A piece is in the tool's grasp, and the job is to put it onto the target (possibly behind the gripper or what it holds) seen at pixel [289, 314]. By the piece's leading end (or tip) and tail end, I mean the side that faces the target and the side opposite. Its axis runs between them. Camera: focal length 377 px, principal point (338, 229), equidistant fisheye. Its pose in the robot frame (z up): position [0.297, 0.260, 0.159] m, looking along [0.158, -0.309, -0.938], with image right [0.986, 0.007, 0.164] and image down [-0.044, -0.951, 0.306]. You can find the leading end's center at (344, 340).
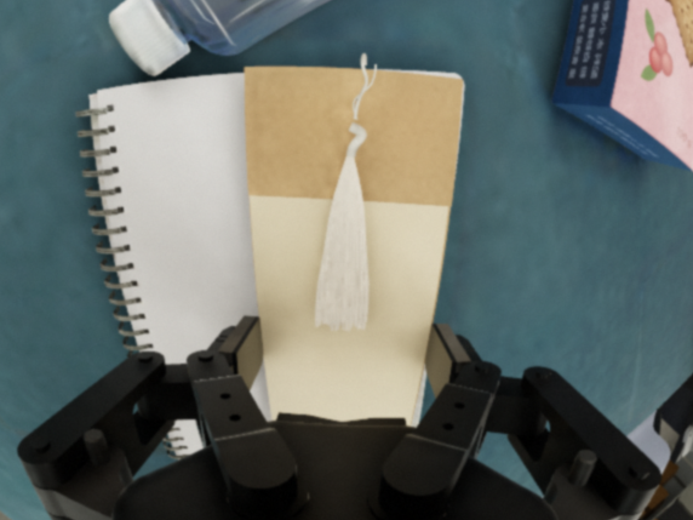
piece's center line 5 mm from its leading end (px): (344, 347)
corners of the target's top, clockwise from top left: (96, 81), (463, 74), (418, 442), (178, 461)
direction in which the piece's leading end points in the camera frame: [0.05, -0.37, 0.93]
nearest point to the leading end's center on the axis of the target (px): (292, 343)
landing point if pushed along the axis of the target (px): (335, 312)
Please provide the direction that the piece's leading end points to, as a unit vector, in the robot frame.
[0.21, 0.07, -0.98]
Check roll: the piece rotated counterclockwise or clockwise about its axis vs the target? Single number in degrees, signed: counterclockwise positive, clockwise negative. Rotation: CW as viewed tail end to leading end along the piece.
-1
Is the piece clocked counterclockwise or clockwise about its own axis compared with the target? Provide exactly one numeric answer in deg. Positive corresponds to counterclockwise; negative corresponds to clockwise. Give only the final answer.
-1
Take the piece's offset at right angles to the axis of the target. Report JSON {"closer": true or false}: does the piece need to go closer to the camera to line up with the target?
{"closer": true}
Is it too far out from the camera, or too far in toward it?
Too far out from the camera, 3 mm.
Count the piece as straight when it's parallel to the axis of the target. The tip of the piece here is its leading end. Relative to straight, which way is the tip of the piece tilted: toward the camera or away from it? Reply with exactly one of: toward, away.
toward
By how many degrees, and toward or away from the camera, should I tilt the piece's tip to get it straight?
2 degrees, away from the camera.
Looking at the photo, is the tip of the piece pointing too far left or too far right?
It's pointing too far right.
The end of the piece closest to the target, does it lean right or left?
It leans right.
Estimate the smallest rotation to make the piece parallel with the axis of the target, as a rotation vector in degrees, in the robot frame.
[-4, 12, 0]
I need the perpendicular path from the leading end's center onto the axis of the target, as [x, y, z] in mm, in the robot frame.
[-21.4, 0.2, 0.0]
